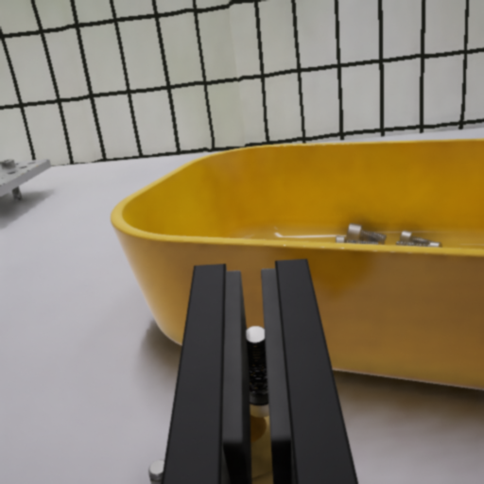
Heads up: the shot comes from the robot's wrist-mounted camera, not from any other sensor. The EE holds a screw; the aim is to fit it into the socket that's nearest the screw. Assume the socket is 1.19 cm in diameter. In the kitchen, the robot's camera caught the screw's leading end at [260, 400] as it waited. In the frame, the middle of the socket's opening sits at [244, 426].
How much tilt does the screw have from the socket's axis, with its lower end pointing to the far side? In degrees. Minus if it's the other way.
14.5
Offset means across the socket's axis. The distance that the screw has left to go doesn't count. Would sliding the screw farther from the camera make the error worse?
No
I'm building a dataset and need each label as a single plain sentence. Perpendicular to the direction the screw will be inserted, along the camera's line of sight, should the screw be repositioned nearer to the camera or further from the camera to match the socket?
It should be repositioned further from the camera.
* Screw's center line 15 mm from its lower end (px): [257, 364]
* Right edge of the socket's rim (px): [266, 423]
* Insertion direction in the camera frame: [0.10, 0.91, 0.39]
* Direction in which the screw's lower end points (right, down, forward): [0.07, 0.79, 0.61]
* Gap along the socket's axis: 10 mm
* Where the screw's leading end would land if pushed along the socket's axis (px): [263, 429]
